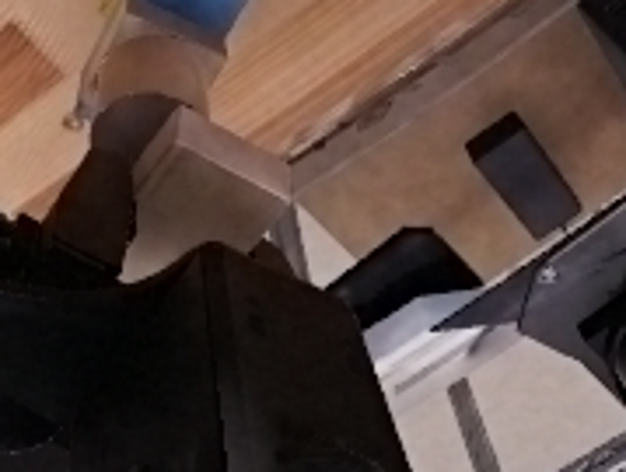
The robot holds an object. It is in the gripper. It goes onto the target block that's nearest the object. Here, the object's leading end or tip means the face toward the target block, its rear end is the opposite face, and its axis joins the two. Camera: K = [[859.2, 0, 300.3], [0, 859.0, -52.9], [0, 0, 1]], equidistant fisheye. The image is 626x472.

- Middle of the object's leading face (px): (165, 221)
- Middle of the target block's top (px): (149, 144)
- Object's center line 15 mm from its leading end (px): (160, 264)
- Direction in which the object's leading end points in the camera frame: [-0.05, -0.36, 0.93]
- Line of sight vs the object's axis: 40.0°
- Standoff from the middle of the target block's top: 12.1 mm
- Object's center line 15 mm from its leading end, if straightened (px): (165, 263)
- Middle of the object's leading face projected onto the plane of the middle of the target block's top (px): (165, 190)

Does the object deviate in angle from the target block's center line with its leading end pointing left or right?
Right

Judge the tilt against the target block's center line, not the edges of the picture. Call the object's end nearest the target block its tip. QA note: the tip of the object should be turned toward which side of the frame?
Left

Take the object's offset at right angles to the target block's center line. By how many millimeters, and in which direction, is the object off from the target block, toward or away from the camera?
13.5 mm away from the camera

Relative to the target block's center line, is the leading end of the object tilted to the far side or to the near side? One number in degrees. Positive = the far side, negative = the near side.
-0.8

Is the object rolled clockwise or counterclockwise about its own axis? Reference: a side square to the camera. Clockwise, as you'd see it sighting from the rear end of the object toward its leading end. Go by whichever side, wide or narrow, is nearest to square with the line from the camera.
Clockwise
